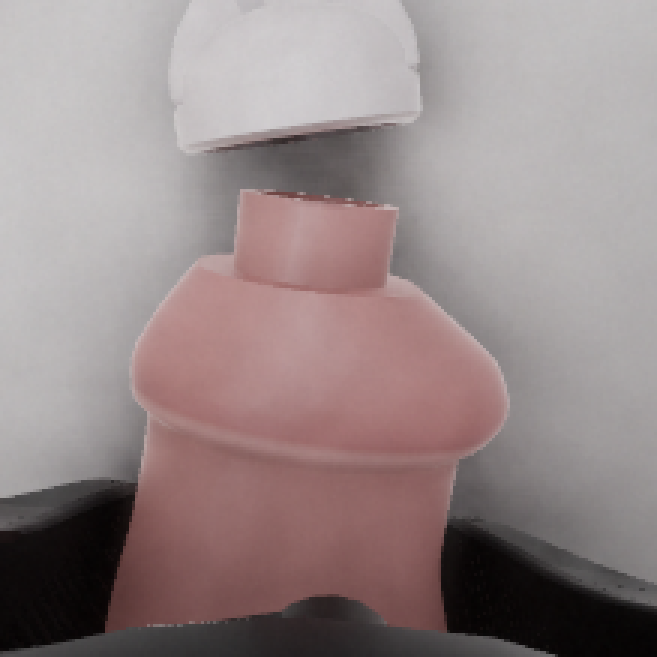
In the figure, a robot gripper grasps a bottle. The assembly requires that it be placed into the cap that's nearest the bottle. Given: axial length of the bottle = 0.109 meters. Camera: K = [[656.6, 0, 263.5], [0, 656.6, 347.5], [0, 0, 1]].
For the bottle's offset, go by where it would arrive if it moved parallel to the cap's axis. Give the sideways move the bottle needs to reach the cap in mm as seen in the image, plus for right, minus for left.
-2 mm
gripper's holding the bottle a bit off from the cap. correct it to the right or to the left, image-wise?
to the left
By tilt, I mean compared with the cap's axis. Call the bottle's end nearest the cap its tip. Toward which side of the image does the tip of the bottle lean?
Right
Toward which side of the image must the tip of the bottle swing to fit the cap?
Left
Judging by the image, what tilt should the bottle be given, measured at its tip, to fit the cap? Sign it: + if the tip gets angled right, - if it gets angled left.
-14°
